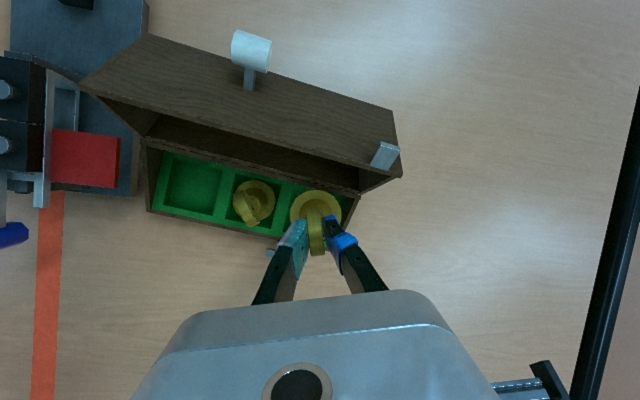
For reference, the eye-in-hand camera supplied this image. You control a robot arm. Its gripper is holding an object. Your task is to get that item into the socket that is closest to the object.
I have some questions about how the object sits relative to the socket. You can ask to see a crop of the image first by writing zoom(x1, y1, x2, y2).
zoom(250, 150, 390, 290)
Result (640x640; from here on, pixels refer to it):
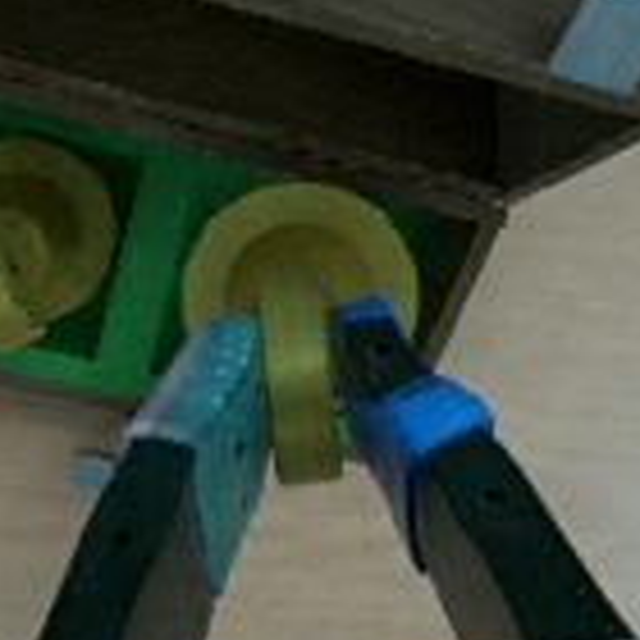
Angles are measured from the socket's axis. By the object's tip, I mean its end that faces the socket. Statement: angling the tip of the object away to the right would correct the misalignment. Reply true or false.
false
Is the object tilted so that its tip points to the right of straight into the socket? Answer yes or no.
yes
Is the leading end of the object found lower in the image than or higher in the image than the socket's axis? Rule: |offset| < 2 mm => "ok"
Higher
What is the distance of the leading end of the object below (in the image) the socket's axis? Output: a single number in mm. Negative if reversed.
-8.2
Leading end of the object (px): (299, 292)
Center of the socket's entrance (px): (272, 297)
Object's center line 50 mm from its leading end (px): (299, 356)
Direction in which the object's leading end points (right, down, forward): [-0.02, -0.12, 0.99]
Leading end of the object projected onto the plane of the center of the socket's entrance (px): (273, 258)
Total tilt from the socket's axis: 7°
